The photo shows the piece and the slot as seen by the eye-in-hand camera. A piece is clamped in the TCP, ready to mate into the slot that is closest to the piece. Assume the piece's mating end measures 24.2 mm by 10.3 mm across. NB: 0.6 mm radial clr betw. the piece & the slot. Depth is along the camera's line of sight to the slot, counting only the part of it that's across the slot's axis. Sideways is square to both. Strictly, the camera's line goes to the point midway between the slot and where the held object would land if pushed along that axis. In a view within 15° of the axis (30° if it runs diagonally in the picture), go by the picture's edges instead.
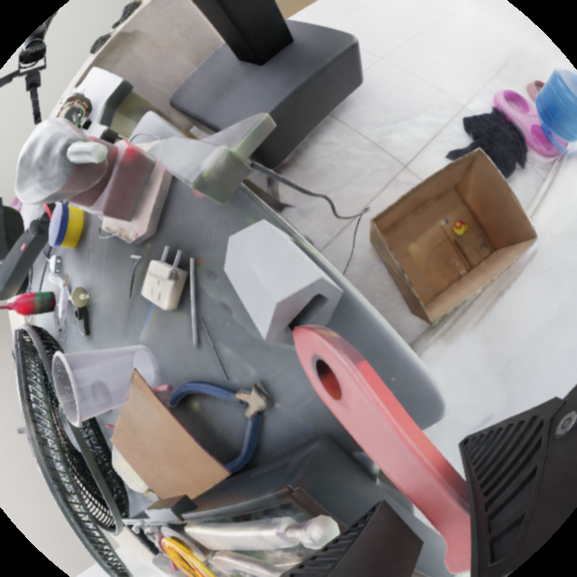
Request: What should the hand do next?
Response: Swing the piece's tail end 4° to the far side, pivoting on its leading end. Roll it 22° clockwise, as seen from its tail end. Move the piece 0.56 cm right. Then push it straight in.
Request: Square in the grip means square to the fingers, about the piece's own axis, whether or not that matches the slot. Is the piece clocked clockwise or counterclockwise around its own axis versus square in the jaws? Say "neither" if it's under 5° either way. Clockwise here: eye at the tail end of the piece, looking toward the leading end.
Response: counterclockwise
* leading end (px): [300, 327]
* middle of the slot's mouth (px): [305, 315]
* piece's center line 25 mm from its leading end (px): [331, 366]
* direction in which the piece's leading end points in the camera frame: [-0.49, -0.56, 0.67]
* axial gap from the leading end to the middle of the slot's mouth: 0.32 cm
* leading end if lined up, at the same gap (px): [309, 320]
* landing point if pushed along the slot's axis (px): [296, 322]
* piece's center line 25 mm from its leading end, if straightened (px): [330, 368]
